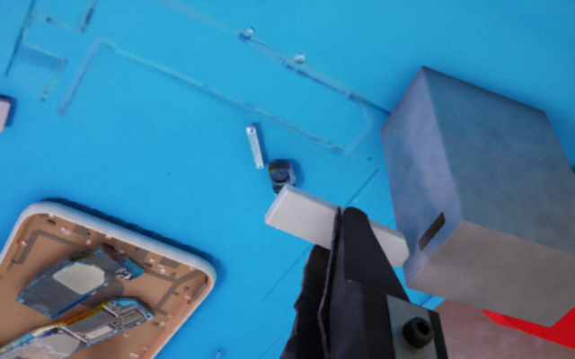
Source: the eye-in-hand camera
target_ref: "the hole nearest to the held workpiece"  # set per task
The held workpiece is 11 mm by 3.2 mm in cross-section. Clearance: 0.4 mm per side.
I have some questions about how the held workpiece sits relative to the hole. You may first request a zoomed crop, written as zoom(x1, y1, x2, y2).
zoom(220, 79, 500, 359)
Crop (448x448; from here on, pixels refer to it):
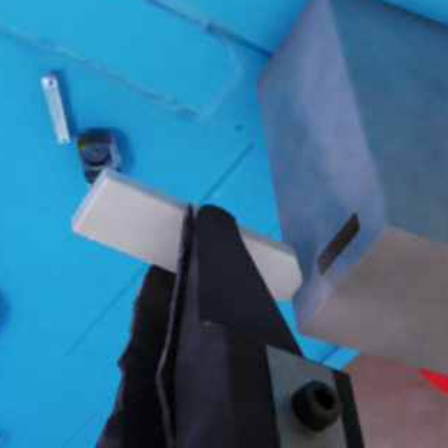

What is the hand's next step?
Swing the held workpiece's back end 5.7° down in the image and 4.3° away from the camera, pivoting on its leading end. Roll it 12.1° clockwise, as seen from its back end. Move the held workpiece 8 mm up in the image and 7 mm towards the camera. Then slide it straight in.

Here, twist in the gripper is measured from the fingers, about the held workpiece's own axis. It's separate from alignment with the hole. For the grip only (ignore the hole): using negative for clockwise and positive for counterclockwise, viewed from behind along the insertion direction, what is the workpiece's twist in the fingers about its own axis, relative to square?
11.7°
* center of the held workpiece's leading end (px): [295, 284]
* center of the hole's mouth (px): [338, 244]
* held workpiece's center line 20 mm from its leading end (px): [190, 240]
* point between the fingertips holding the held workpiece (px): [186, 224]
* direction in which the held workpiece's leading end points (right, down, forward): [0.87, 0.37, 0.33]
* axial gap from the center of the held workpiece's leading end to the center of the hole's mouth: 1 mm
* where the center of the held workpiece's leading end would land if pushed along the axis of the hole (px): [304, 286]
